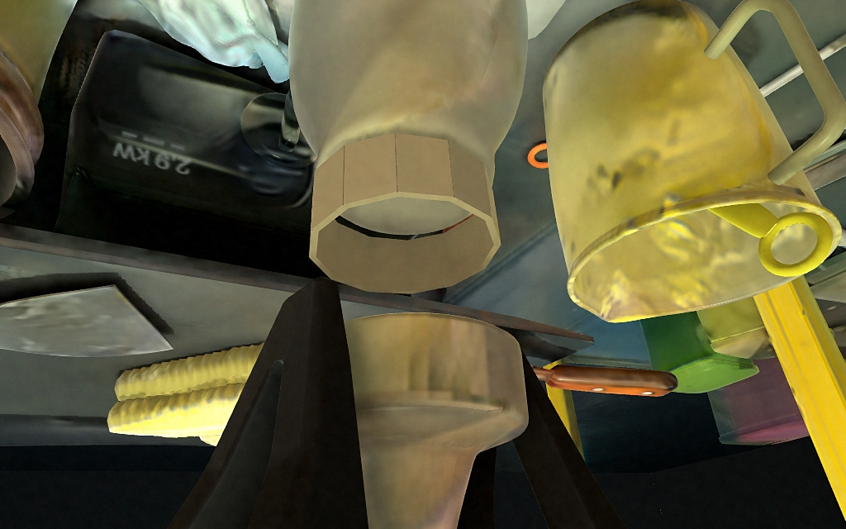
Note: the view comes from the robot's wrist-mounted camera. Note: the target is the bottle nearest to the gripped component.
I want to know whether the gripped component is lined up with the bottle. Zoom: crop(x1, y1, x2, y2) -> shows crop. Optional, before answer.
crop(220, 39, 710, 529)
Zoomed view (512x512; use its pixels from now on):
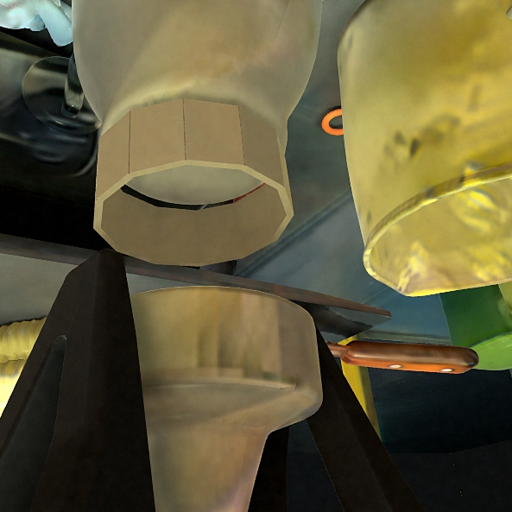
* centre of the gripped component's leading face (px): (199, 327)
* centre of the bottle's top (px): (193, 221)
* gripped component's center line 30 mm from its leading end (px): (208, 496)
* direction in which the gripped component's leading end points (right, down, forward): [-0.06, -0.86, 0.51]
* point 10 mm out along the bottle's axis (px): (195, 267)
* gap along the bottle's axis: 18.1 mm
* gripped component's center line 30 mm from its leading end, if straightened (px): (208, 497)
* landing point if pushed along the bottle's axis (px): (195, 246)
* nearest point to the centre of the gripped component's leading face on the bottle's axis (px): (197, 307)
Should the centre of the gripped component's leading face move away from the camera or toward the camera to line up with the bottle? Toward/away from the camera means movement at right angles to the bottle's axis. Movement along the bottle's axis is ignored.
toward
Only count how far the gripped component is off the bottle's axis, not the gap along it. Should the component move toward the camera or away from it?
toward
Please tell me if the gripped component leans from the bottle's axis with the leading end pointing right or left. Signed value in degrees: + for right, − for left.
0
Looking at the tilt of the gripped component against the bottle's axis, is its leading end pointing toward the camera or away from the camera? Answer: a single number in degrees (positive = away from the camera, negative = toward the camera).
1
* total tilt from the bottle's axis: 1 degree
